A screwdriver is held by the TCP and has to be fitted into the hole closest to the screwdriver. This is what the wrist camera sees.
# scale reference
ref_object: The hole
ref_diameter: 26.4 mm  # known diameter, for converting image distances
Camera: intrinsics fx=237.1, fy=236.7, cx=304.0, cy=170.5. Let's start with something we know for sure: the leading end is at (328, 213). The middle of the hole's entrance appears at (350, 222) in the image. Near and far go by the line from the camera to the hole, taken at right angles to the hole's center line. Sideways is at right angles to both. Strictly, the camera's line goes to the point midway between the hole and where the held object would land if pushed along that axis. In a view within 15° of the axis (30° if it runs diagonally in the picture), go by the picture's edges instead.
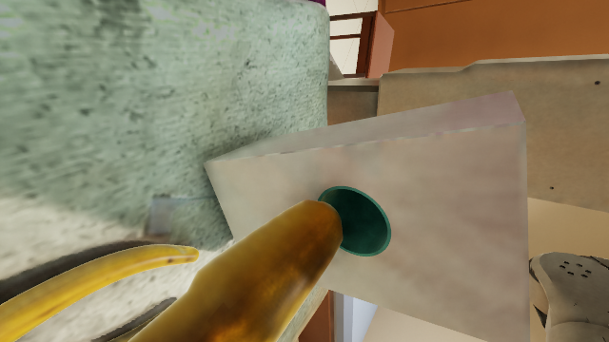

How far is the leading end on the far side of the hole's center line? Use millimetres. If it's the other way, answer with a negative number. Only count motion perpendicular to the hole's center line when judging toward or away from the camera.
-0.7
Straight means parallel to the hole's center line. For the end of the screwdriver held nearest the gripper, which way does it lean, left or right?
left
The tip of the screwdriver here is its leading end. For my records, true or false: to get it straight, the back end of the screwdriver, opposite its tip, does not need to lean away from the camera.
True
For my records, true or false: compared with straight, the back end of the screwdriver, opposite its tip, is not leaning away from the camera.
False
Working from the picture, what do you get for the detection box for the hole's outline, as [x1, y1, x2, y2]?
[318, 188, 387, 253]
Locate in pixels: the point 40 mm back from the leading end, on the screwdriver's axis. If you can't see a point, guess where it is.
(232, 308)
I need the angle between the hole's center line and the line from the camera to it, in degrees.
44°
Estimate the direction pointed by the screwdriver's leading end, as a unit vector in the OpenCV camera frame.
[0.67, -0.50, 0.55]
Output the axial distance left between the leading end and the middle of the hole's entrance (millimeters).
4.7 mm
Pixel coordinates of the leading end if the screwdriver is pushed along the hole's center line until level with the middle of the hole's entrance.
(335, 207)
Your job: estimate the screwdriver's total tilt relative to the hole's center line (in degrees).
13°
